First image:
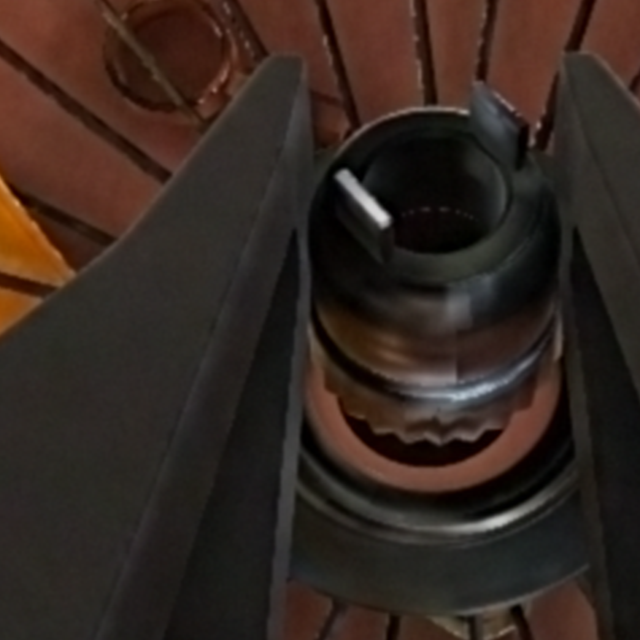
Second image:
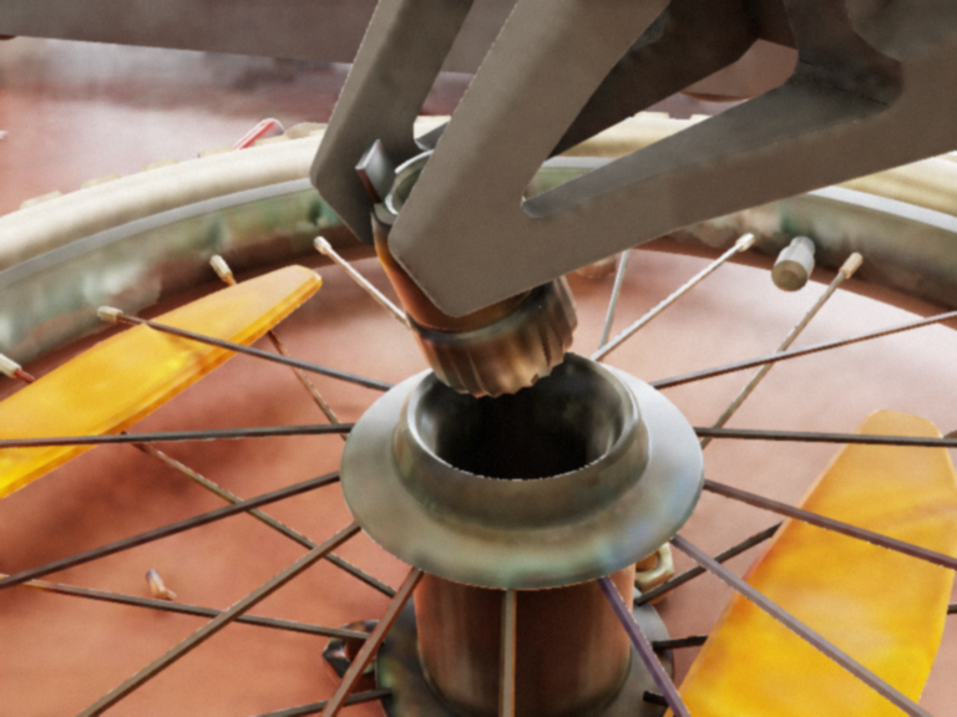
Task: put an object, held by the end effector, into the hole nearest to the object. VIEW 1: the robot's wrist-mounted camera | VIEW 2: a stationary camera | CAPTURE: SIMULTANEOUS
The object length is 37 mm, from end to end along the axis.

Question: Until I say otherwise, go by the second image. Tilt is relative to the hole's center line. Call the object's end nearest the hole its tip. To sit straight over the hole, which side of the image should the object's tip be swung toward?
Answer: Left
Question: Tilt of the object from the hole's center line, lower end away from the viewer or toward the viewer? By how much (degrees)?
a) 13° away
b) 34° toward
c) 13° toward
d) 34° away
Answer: a
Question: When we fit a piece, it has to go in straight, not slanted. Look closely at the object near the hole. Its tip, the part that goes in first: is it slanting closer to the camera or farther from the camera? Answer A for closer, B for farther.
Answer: B
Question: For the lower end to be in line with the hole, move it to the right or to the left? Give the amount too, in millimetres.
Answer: 2 mm right
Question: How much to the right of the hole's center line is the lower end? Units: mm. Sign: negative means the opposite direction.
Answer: -2
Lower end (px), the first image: (435, 346)
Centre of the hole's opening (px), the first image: (432, 368)
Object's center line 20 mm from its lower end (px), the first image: (433, 254)
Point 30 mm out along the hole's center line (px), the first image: (435, 357)
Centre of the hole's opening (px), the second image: (519, 406)
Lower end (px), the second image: (507, 343)
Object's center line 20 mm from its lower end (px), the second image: (460, 246)
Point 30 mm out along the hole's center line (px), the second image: (516, 236)
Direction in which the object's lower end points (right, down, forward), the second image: [0.34, 0.65, 0.68]
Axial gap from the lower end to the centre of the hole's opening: 13 mm
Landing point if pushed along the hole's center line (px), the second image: (508, 410)
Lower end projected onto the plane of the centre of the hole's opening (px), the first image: (434, 352)
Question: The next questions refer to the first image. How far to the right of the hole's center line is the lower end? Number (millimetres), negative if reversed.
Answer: 0
